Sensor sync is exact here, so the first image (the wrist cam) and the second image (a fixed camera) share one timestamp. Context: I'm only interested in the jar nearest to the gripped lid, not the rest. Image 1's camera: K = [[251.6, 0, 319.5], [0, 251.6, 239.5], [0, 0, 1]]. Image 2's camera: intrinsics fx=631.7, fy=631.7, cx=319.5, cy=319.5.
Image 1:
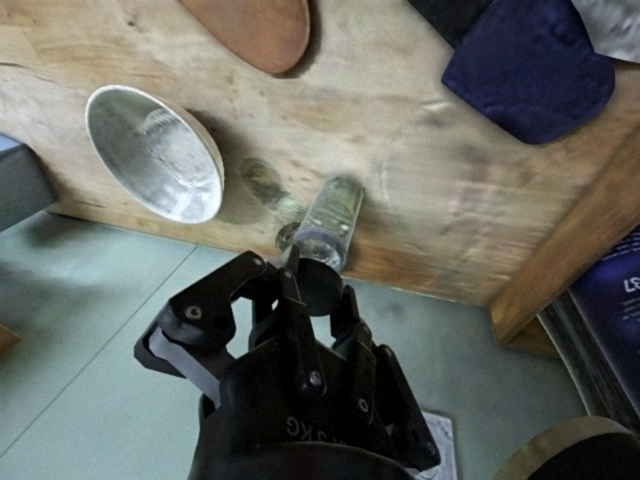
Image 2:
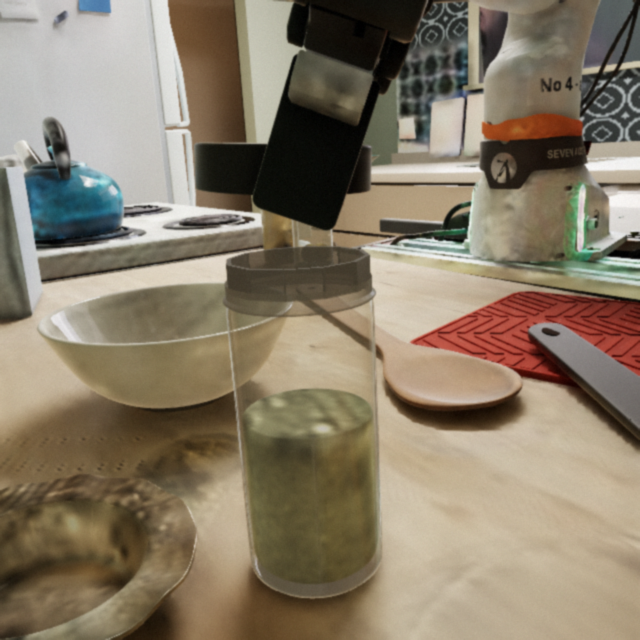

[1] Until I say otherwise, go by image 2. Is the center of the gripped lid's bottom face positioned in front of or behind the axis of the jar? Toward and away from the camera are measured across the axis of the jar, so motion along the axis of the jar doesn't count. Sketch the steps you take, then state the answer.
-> Image 2: leading end at (283, 188), jar at (297, 256)
Image 1: leading end at (310, 282), jar at (315, 258)
Let g be the gap along the axis, d the offset away from image 2's camera, and s the offset to the right in image 2
s ≈ -2.5 mm
In image 2 it looks 19.7 mm out along the axis: 0.99 g + 0.17 d = 19.7
In image 1 it looks 2.8 mm across the axis (right is positive): -0.95 d + 0.31 s = 2.8
Solving: g = 20.5 mm, d = -3.8 mm
Answer: in front
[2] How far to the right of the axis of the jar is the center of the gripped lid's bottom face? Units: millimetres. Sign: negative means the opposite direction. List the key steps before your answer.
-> Leading end at (283, 188), jar at (297, 256)
Gap along the axis ≈ 20.6 mm
Pushed straight on, it lands at (288, 258)
Its miss has a component of 8.4 px to the left
Scale that way ≈ 3.31 px/mm
Offset = 8.4 / 3.31 = 2.5 mm
Answer: -2.5
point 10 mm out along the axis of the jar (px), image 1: (311, 268)
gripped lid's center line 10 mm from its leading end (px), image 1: (306, 293)
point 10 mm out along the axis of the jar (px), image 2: (294, 223)
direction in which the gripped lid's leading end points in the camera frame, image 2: [-0.01, 0.96, 0.27]
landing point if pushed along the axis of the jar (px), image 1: (317, 262)
